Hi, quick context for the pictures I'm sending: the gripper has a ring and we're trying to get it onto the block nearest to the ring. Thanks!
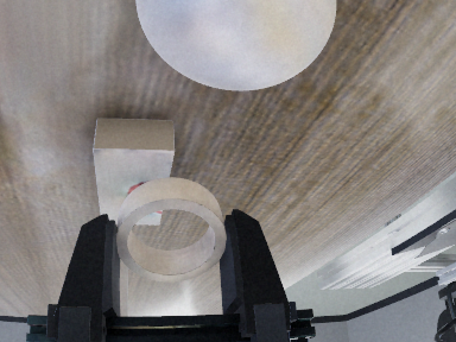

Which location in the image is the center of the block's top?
(131, 193)
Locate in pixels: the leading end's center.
(170, 220)
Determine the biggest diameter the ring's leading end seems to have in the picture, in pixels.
103
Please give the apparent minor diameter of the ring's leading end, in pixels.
81
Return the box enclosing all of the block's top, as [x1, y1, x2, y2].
[91, 148, 175, 225]
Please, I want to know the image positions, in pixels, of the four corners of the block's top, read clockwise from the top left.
(91, 148), (175, 151), (160, 225), (101, 224)
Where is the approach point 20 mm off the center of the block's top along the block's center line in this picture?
(130, 237)
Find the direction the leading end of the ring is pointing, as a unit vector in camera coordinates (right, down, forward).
[-0.04, -0.66, 0.75]
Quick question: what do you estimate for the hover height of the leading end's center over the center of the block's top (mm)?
13.2
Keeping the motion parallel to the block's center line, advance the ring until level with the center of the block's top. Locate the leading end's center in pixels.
(169, 192)
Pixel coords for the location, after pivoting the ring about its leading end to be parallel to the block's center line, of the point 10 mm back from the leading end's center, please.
(170, 243)
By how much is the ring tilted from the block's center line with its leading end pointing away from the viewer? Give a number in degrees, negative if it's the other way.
25
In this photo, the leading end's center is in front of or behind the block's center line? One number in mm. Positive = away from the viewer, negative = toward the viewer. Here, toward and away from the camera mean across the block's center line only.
-0.9
